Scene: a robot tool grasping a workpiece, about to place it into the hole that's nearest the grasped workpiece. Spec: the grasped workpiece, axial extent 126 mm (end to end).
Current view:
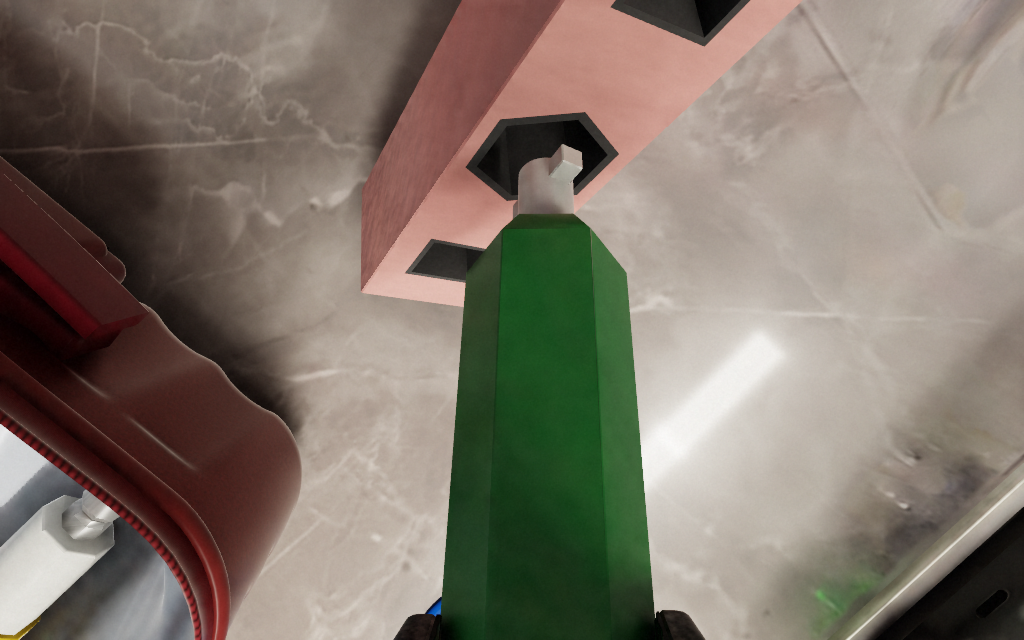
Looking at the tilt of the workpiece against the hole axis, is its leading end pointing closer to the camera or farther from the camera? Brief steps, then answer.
If it were straight, the workpiece would be seen about 55° from end-on
It's seen about 46° from end-on
Its back end leans 55 - 46 = 9° closer to the camera, so its leading end points farther from the camera
Final answer: farther
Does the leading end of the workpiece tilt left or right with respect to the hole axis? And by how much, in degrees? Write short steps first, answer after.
Leading end at (545, 176)
50 mm back along its center line: (546, 379)
If it were straight, that would be at (571, 393)
The difference has a component of 23.1 px left
At about 5.37 px/mm, that's 23.1 / 5.37 = 4.3 mm
Its back end leans asin(4.3 / 50) = 5° that way, so its leading end points right
Final answer: 5° right
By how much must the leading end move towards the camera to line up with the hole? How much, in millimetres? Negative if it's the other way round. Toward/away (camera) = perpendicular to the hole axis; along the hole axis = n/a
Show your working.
Leading end at (545, 176), hole at (542, 160)
Gap along the axis ≈ 12.1 mm
Pushed straight in, it lands at (540, 132)
Its miss has a component of 28.1 px closer to the camera
Scale that way ≈ 2.65 px/mm
Offset = 28.1 / 2.65 = 10.6 mm
Final answer: -10.6
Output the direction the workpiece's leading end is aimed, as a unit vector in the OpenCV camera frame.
[0.02, -0.85, 0.52]
